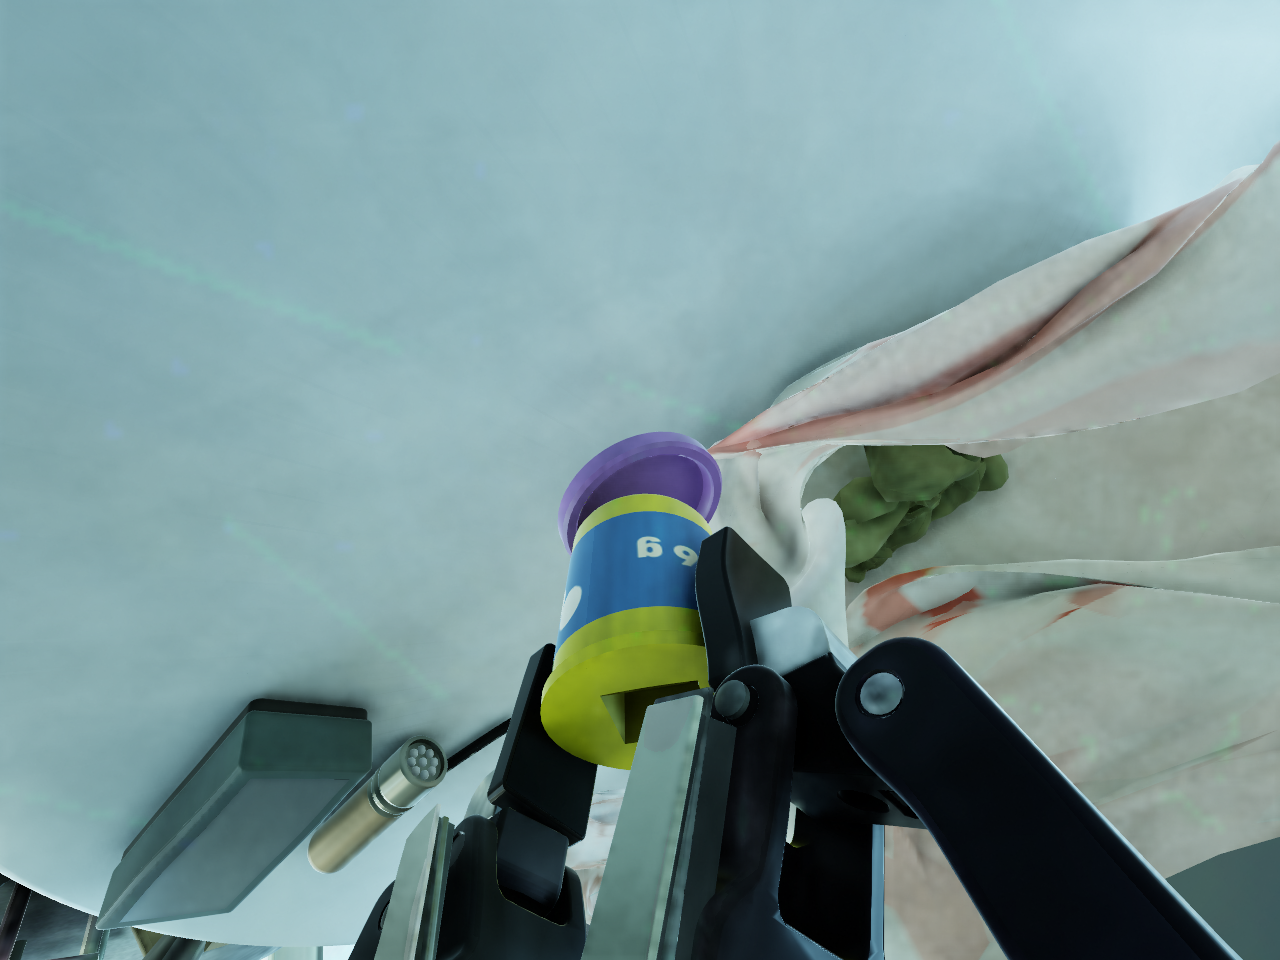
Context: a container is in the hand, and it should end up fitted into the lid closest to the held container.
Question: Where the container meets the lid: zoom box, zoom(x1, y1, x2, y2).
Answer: zoom(440, 380, 860, 800)
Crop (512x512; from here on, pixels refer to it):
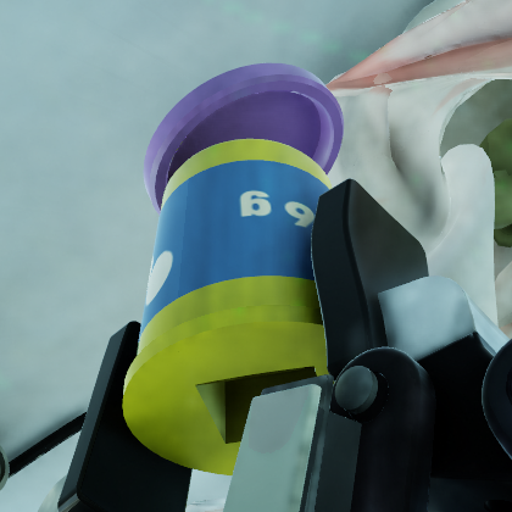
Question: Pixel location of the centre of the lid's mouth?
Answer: [252, 165]
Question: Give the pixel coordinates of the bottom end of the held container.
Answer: [248, 203]
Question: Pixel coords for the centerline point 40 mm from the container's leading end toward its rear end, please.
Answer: [256, 368]
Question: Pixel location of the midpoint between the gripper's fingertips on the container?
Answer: [253, 282]
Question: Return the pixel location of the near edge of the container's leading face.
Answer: [217, 140]
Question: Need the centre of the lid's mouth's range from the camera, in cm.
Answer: 15.8 cm
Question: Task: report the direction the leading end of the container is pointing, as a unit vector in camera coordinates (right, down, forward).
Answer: [-0.03, -0.61, 0.79]
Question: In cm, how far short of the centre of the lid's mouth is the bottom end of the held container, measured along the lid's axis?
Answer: 1.32 cm
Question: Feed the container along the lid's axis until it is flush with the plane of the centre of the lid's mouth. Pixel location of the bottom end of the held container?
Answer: [226, 163]
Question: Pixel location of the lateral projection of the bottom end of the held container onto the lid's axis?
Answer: [275, 204]
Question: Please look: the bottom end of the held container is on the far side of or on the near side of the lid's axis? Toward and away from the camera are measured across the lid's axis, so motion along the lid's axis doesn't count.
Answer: near side
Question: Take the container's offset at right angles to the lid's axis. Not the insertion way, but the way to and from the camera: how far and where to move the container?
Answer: 5.4 mm farther from the camera
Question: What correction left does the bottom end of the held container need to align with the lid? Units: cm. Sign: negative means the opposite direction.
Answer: -0.52
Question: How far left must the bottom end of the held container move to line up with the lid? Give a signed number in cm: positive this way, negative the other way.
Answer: -0.52
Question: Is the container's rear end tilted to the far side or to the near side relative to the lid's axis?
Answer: near side
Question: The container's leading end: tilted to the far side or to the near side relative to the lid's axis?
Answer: far side
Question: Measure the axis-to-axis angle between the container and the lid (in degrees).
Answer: 21°
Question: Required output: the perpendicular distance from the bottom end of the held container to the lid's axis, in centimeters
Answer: 0.75 cm
